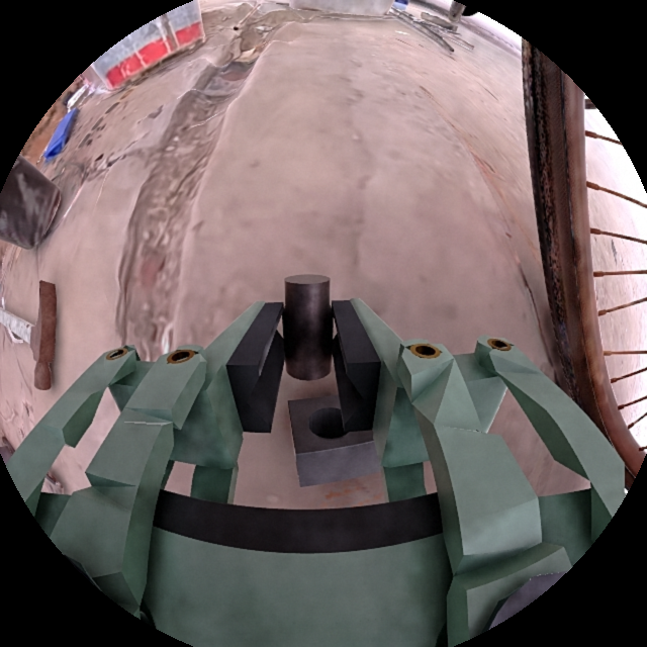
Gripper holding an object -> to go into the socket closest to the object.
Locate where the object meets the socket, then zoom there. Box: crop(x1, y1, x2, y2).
crop(190, 250, 450, 510)
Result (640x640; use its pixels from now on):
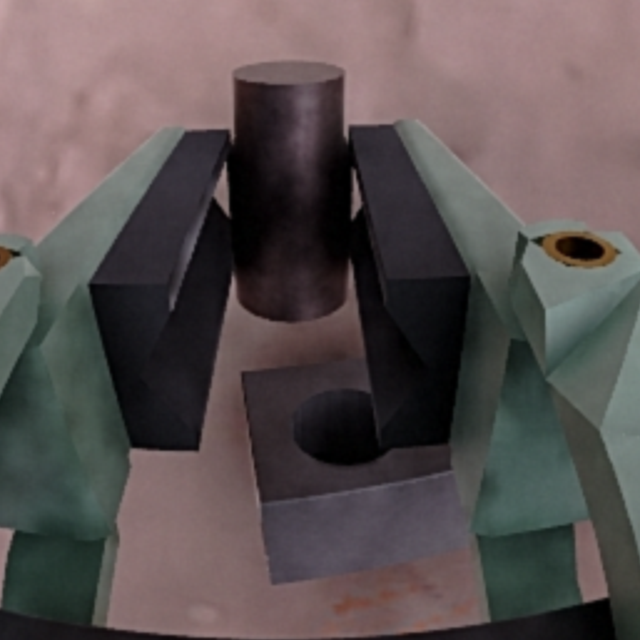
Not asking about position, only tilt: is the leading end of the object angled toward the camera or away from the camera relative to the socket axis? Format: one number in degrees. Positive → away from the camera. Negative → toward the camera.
1
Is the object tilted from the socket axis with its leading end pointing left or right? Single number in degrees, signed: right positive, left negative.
0
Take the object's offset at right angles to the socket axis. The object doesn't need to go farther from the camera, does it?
Yes, it does.
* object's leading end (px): [292, 289]
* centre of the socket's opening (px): [345, 424]
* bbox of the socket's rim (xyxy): [289, 388, 401, 465]
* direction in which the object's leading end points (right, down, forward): [-0.01, 0.92, 0.38]
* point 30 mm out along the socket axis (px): [348, 307]
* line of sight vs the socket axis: 45 deg
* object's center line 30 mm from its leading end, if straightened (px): [288, 121]
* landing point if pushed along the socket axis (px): [297, 431]
